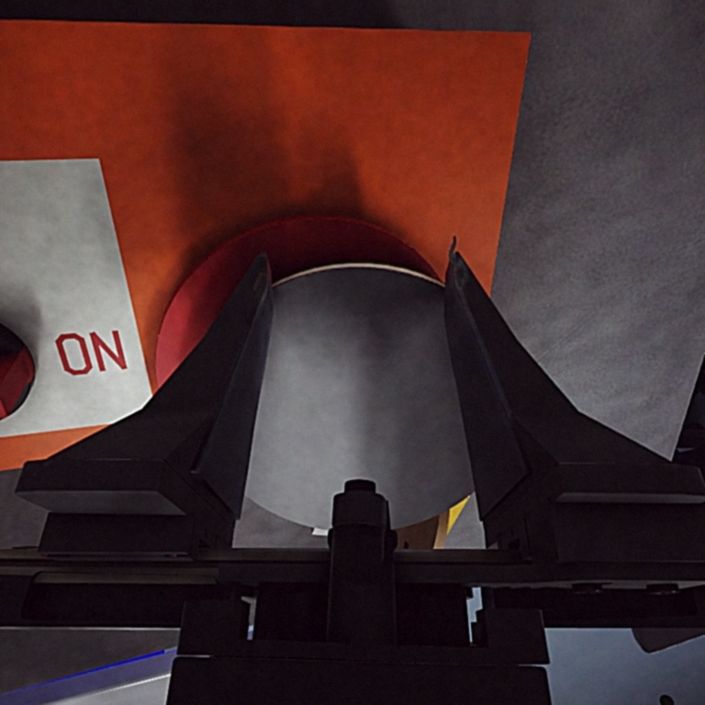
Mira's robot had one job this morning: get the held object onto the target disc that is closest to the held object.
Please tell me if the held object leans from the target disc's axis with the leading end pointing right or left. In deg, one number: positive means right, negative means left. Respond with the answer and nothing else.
13
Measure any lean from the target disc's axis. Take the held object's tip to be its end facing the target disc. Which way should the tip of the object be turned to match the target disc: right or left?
Left
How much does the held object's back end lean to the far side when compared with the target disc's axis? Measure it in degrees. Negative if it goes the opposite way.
-5
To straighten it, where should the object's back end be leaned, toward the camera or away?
It should be leaned away from the camera.
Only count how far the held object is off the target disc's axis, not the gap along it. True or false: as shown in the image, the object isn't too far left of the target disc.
True
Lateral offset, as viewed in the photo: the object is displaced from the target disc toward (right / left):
Right
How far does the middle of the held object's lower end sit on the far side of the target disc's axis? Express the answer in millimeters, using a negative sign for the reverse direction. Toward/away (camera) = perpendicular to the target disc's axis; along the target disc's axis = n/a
12.9
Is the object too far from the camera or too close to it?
Too far from the camera, by 12.9 mm.
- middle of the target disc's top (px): [315, 368]
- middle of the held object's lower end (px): [357, 410]
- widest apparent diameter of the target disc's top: 305 px
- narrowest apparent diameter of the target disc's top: 259 px
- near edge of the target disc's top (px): [261, 227]
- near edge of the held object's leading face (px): [310, 267]
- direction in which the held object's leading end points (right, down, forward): [0.00, -0.48, 0.87]
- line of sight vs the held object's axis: 35°
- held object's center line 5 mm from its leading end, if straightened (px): [361, 418]
